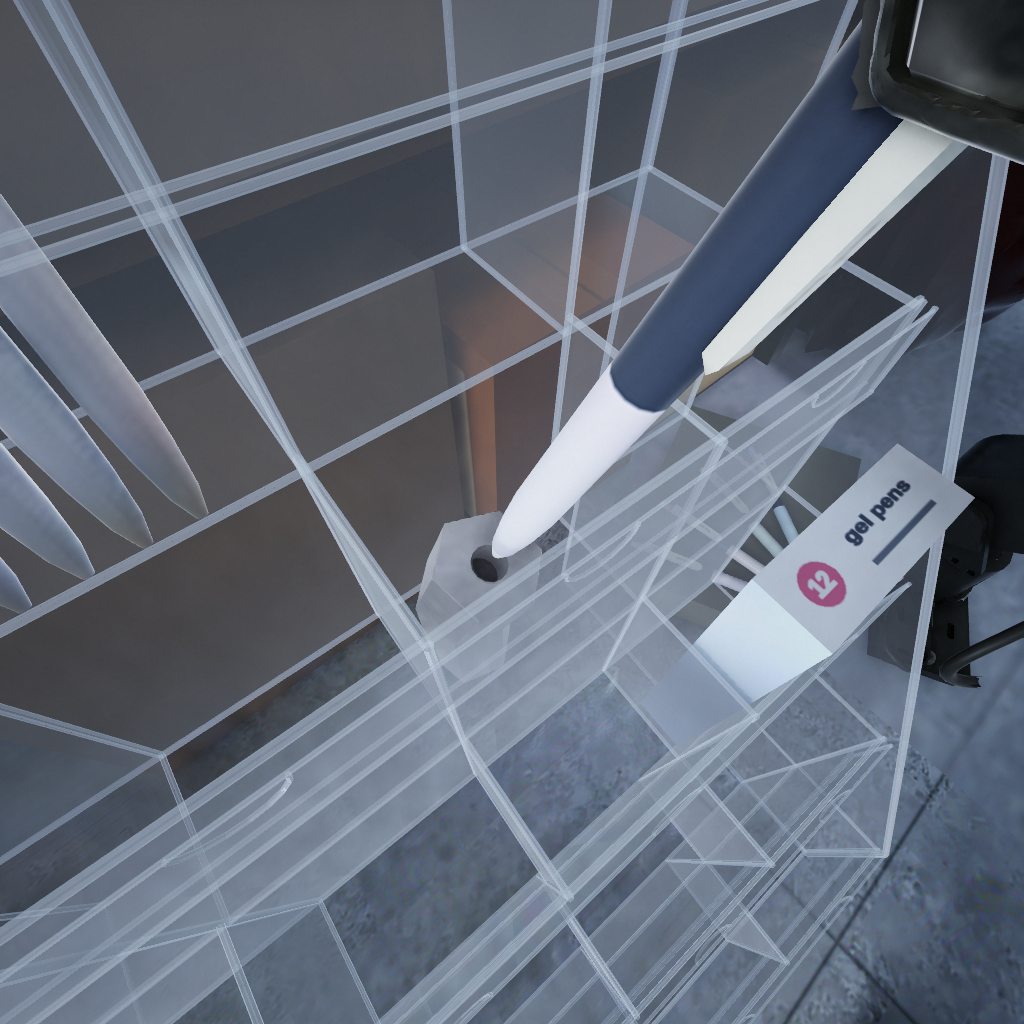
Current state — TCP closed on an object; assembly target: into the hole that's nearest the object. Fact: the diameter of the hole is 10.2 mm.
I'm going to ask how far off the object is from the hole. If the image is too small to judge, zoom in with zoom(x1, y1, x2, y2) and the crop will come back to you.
zoom(440, 490, 550, 600)
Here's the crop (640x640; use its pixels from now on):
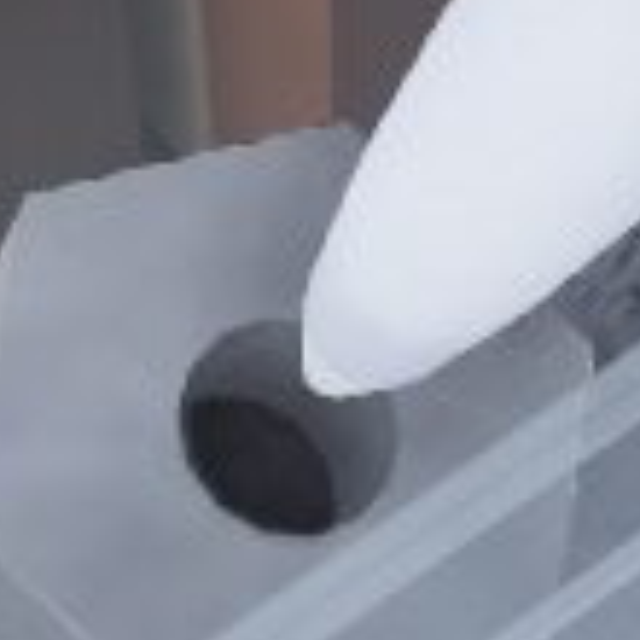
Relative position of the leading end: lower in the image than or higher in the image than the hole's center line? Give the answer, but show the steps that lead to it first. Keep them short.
Leading end at [331, 369], hole at [289, 425]
Gap along the axis ≈ 1.2 mm
Pushed straight in, it lands at [323, 378]
Its miss has a component of 50.5 px toward the top of the picture
Scale that way ≈ 21.31 px/mm
Offset = 50.5 / 21.31 = 2.4 mm
Answer: higher
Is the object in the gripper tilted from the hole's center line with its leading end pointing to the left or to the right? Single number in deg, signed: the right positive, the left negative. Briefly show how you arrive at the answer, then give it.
Leading end at [331, 369]
30 mm back along its center line: [565, 88]
If it were straight, that would be at [549, 96]
The difference has a component of 16.6 px to the right
At about 26.39 px/mm, that's 16.6 / 26.39 = 0.6 mm
Its rear end leans asin(0.6 / 30) = 1° that way, so its leading end points to the left
Answer: -1
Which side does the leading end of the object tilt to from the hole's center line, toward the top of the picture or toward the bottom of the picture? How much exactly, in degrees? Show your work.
Leading end at [331, 369]
30 mm back along its center line: [565, 88]
If it were straight, that would be at [549, 96]
The difference has a component of 9.8 px toward the top of the picture
At about 25.07 px/mm, that's 9.8 / 25.07 = 0.4 mm
Its rear end leans asin(0.4 / 30) = 1° that way, so its leading end points toward the bottom of the picture
Answer: 1 degree down
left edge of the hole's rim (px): [177, 414]
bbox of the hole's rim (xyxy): [178, 319, 397, 535]
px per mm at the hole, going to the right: 22.0
